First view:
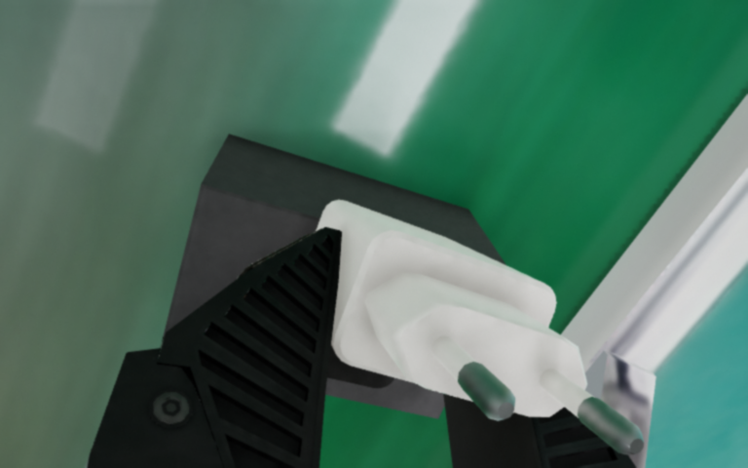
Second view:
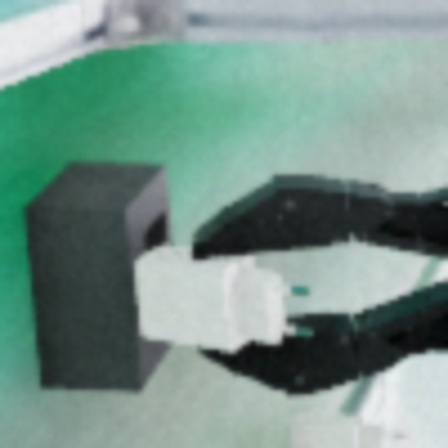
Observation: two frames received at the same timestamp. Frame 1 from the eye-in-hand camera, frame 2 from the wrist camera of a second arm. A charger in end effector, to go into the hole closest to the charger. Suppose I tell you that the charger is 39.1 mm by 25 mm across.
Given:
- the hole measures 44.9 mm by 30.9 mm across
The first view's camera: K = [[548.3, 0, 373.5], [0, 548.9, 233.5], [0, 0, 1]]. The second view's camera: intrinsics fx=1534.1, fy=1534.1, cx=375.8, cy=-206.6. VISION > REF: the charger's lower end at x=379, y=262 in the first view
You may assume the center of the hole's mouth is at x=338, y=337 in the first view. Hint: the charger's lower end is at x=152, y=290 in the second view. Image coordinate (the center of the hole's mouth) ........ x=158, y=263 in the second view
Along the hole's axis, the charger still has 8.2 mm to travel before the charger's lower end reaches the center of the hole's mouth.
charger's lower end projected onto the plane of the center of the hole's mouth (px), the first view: x=376, y=248
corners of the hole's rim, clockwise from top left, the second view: x=164, y=207, x=171, y=291, x=151, y=320, x=144, y=233
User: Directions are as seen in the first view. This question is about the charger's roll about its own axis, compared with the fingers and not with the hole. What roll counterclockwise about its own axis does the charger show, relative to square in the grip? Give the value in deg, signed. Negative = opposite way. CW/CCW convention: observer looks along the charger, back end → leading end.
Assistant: +2
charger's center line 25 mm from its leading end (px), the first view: x=407, y=285
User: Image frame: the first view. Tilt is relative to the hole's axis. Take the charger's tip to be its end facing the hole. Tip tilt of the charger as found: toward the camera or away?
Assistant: As found, the tip is tilted 14° away from the camera.
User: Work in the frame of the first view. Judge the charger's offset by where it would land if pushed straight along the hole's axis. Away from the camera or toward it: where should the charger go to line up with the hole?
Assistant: Away from it
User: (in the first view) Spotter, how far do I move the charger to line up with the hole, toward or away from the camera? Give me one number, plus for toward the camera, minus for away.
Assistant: -28.2 mm
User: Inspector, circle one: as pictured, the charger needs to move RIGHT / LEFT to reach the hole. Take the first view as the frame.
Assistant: Left
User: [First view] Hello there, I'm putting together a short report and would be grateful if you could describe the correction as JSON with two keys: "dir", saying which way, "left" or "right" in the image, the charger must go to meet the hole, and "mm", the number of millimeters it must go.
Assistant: {"dir": "left", "mm": 14.5}
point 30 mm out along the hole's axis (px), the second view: x=215, y=264
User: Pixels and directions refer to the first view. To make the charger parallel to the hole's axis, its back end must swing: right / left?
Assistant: left
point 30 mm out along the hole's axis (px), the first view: x=342, y=406
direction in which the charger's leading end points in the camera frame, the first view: [-0.24, -0.16, 0.96]
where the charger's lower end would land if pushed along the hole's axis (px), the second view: x=136, y=290
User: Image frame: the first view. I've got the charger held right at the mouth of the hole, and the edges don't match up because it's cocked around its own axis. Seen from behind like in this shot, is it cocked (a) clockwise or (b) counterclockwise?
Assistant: a
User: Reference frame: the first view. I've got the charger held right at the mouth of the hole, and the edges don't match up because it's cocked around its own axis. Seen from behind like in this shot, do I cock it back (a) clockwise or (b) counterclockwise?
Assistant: b
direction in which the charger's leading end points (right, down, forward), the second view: [-0.88, 0.04, 0.48]
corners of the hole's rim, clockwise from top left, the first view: x=280, y=276, x=424, y=313, x=389, y=391, x=252, y=361
